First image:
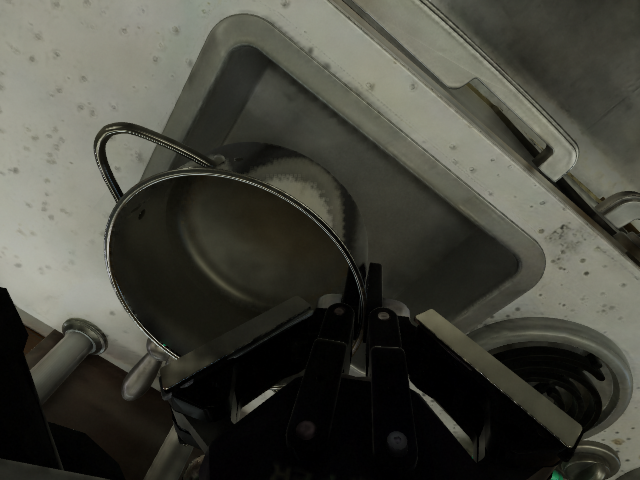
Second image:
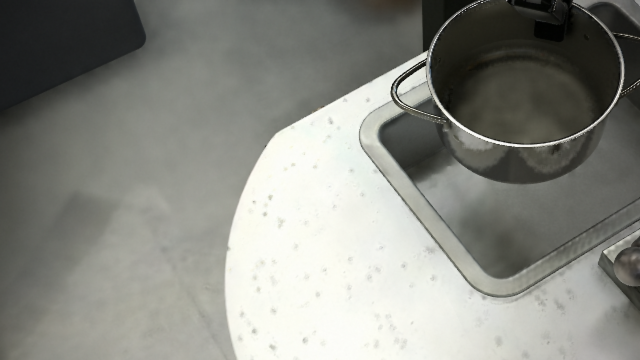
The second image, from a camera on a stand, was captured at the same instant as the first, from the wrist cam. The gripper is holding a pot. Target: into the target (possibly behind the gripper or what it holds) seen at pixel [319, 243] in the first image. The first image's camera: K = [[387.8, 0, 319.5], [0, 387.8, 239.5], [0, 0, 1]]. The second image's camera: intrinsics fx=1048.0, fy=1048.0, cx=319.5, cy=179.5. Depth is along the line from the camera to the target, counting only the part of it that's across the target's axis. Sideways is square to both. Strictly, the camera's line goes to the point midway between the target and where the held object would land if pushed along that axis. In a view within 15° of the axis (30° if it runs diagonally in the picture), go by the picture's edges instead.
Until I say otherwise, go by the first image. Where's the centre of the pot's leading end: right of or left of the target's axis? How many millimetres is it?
left, 30.8 mm
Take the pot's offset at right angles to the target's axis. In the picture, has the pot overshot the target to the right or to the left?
It has overshot to the left.
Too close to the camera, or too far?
Too close.
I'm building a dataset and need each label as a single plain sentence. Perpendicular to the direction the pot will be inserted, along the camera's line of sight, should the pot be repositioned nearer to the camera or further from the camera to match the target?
It should be repositioned further from the camera.
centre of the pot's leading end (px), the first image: (271, 233)
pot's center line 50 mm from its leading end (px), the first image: (240, 283)
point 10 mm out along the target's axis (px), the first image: (316, 251)
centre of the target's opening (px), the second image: (556, 129)
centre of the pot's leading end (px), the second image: (518, 118)
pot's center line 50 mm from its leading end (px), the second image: (523, 75)
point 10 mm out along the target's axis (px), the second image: (557, 122)
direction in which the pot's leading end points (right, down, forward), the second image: [0.10, 0.52, 0.85]
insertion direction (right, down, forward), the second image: [0.10, 0.54, 0.84]
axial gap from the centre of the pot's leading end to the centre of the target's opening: 33.4 mm
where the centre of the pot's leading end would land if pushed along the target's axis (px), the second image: (515, 145)
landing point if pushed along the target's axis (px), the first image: (286, 209)
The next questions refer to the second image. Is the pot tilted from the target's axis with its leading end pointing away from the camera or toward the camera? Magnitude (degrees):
away, 1°
